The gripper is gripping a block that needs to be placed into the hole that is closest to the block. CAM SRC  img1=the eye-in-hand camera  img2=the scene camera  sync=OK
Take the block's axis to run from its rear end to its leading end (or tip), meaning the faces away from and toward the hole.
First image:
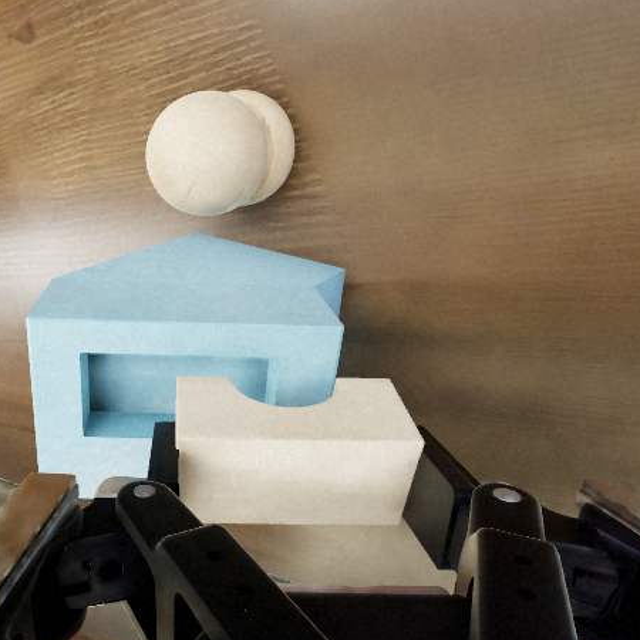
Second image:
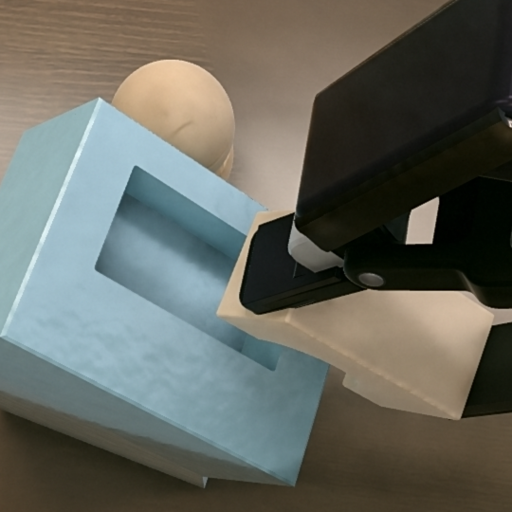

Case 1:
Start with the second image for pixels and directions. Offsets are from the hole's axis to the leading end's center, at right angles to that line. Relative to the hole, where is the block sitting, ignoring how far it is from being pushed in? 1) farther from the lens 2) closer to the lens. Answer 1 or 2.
1
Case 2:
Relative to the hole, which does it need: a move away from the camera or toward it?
toward
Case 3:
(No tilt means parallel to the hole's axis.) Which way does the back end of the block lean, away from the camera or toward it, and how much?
Toward the camera, 4 degrees.
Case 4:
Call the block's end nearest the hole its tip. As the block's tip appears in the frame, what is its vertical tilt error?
Tip tilted up
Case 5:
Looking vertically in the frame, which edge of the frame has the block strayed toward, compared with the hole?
The bottom edge
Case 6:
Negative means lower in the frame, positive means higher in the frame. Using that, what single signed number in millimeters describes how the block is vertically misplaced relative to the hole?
-14.3 mm
